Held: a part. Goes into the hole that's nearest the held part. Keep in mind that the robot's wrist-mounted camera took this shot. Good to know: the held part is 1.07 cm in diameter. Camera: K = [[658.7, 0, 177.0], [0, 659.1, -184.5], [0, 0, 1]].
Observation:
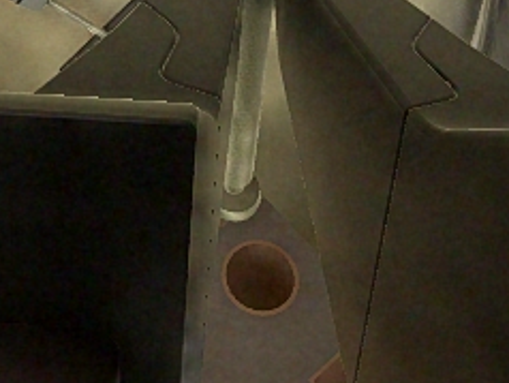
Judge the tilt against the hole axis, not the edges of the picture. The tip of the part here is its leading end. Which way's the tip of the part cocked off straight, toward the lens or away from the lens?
Away
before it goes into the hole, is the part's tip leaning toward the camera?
no
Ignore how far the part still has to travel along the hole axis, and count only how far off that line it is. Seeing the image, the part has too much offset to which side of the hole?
The left
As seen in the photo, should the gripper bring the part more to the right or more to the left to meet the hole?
It should bring it more to the right.
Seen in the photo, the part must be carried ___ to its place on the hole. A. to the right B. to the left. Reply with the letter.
A
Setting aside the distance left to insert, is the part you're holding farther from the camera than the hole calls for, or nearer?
Nearer
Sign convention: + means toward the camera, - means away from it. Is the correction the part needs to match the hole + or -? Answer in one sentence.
The correction is -.
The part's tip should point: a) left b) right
b
